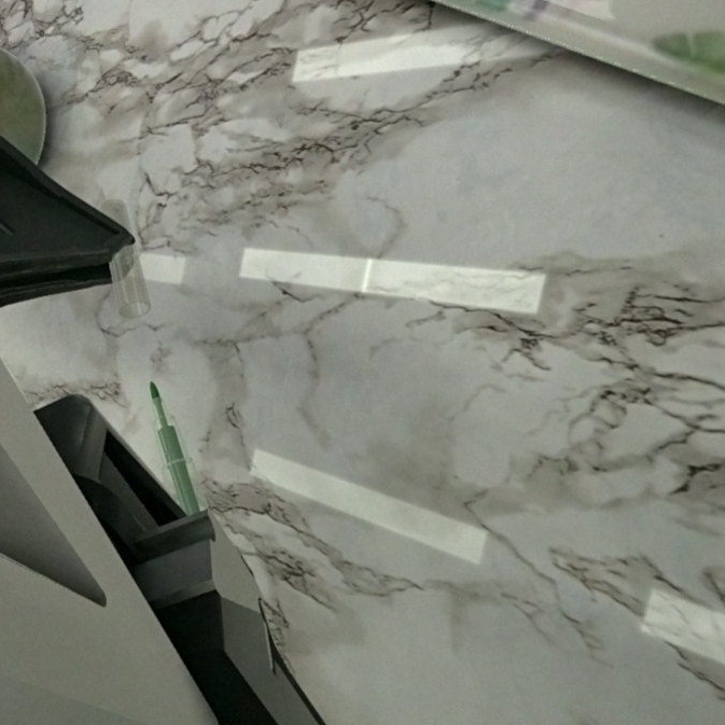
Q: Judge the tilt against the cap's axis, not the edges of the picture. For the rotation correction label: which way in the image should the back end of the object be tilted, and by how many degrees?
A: Left, 4°

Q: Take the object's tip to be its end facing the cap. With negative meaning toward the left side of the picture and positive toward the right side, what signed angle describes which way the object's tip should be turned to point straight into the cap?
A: +4°

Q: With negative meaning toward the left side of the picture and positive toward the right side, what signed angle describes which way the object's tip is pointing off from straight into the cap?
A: -4°

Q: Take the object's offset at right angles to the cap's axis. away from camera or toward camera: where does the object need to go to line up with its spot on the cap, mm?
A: toward camera, 6 mm

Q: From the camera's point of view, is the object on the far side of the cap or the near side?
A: The far side

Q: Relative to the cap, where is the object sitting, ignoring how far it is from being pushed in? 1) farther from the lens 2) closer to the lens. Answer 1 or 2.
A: 1
